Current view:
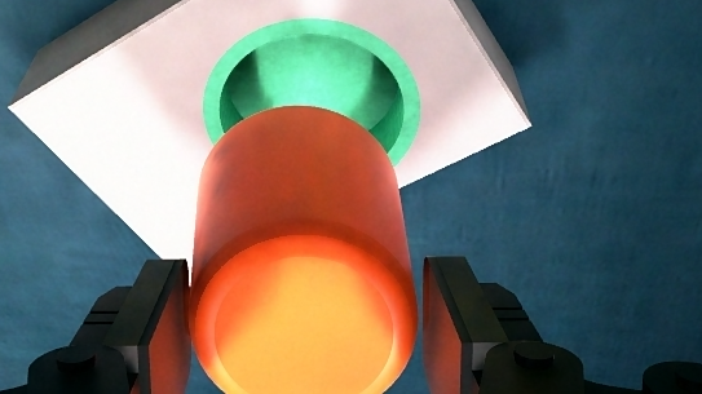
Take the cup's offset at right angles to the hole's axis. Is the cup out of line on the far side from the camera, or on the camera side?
On the far side from the camera, 4.0 mm.
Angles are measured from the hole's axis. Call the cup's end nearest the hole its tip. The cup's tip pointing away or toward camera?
away
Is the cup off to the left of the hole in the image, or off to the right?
It's off to the left.
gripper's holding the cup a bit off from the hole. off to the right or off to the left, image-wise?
to the left
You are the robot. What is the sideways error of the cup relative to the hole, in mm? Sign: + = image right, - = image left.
-2.4 mm
